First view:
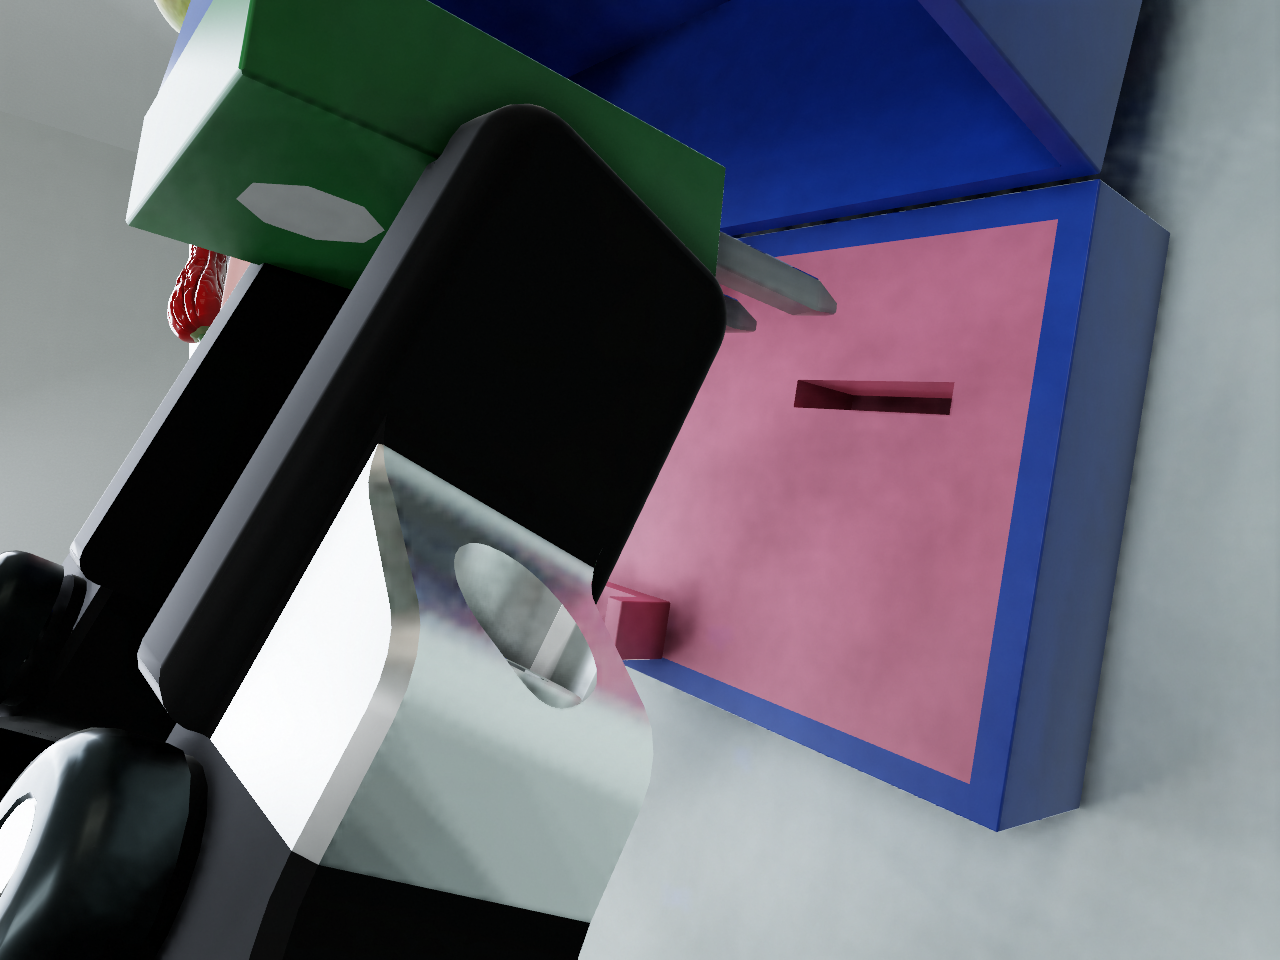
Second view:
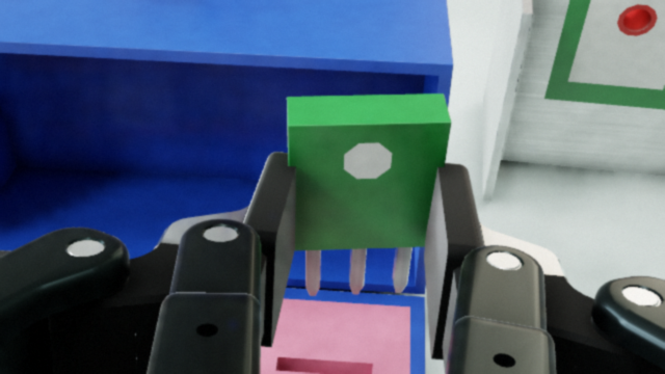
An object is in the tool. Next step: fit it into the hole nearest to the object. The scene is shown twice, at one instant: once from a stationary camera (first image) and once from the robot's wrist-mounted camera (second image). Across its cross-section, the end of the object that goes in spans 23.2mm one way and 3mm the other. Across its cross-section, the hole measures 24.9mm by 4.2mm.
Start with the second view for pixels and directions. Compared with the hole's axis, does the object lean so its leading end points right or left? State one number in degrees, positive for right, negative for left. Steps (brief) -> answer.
Leading end at (355,293)
50 mm back along its center line: (366,125)
If it were straight, that would be at (363,133)
The difference has a component of 3.5 px right
At about 5.33 px/mm, that's 3.5 / 5.33 = 0.7 mm
Its tail end leans asin(0.7 / 50) = 1° that way, so its leading end points left
=> -1
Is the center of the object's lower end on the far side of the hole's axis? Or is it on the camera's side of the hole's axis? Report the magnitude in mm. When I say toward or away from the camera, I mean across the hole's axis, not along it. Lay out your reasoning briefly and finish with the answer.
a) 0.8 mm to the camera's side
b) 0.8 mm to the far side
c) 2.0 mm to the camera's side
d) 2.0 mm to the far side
The second view: leading end at (355,293), hole at (324,367)
The first view: leading end at (752,326), hole at (867,395)
Let g be the gap along the axis, d the offset away from the second view's camera, and s the offset to the right in the second view
s ≈ 7.1 mm
In the second view it looks 16.8 mm out along the axis: 0.51 g + 0.86 d - 0.03 s = 16.8
In the first view it looks -3.6 mm across the axis (down is positive): -0.97 d - 0.24 s = -3.6
Solving: g = 30.1 mm, d = 2.0 mm
=> d
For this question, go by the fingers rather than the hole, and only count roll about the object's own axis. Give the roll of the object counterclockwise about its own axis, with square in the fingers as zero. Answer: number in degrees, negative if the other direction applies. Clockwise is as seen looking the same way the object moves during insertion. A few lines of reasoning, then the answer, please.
Across its leading end, its midline runs from (309,294) to (402,291)
Square in the fingers, that would run from (309,289) to (402,296)
So it's rolled about 9° counterclockwise
=> 9
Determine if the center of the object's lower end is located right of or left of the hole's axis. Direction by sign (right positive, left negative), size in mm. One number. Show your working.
Leading end at (355,293), hole at (324,367)
Gap along the axis ≈ 29.8 mm
Pushed straight in, it lands at (352,361)
Its miss has a component of 27.5 px right
Scale that way ≈ 3.87 px/mm
Offset = 27.5 / 3.87 = 7.1 mm
=> 7.1
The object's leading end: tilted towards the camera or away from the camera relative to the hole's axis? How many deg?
Towards, 3°
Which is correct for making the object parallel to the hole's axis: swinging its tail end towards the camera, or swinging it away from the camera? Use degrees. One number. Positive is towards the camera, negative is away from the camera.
3
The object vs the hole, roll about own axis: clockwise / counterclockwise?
Counterclockwise
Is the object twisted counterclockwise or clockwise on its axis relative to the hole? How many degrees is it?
Counterclockwise, 8°
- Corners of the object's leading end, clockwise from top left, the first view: (682,334), (840,298), (838,317), (680,350)
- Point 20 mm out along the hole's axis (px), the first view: (764,366)
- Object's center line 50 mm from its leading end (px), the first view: (247,124)
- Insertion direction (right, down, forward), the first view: [0.77, 0.11, 0.63]
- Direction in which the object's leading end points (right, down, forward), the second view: [-0.02, 0.72, 0.69]
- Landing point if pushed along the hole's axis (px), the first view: (916,379)
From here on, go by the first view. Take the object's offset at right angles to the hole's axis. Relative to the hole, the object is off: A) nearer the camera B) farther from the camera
A
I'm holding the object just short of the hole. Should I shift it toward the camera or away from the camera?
I should shift it away from the camera.
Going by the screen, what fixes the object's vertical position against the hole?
Bring it lower
